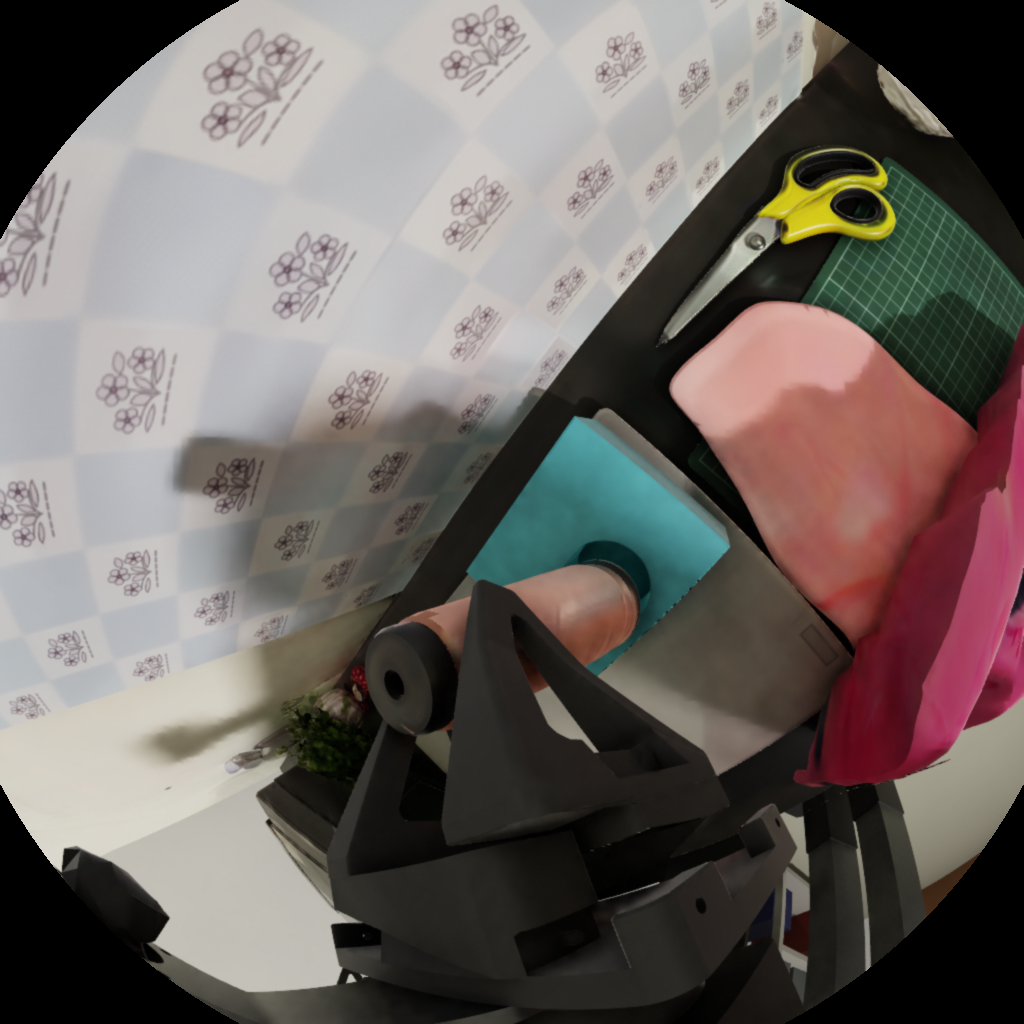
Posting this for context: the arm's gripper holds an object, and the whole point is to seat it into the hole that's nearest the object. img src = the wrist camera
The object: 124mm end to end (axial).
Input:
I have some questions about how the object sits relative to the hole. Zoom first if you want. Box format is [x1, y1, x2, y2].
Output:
[330, 380, 830, 880]
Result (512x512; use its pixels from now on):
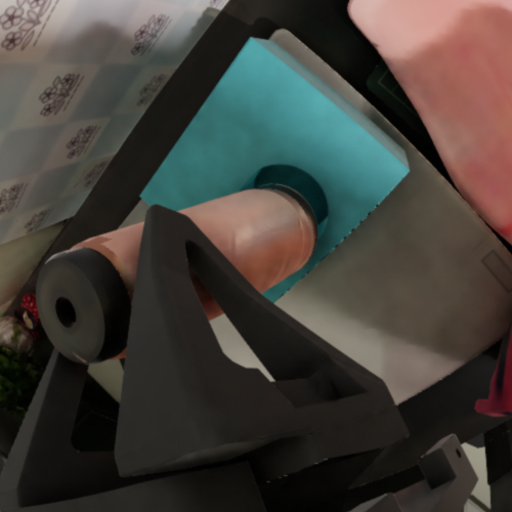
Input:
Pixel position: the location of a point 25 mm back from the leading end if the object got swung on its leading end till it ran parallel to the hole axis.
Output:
(259, 252)
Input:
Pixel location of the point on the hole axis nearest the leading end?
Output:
(277, 216)
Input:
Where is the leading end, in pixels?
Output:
(274, 230)
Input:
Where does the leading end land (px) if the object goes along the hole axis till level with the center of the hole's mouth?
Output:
(277, 225)
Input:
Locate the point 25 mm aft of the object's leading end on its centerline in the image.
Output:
(250, 241)
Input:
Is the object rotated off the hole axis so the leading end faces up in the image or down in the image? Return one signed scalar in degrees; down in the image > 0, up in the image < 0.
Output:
10
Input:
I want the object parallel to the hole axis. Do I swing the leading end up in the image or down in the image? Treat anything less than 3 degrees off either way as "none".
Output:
Up
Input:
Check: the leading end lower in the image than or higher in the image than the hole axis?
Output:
Lower
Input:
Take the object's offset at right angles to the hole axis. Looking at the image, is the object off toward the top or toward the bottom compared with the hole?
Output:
It's off toward the bottom of the image.
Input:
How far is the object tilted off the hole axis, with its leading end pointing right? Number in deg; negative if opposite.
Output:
11
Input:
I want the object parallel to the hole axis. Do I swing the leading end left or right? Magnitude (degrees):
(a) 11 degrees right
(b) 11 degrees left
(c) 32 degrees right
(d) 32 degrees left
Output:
b
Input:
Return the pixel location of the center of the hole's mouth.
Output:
(280, 211)
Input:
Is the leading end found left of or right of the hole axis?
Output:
Left
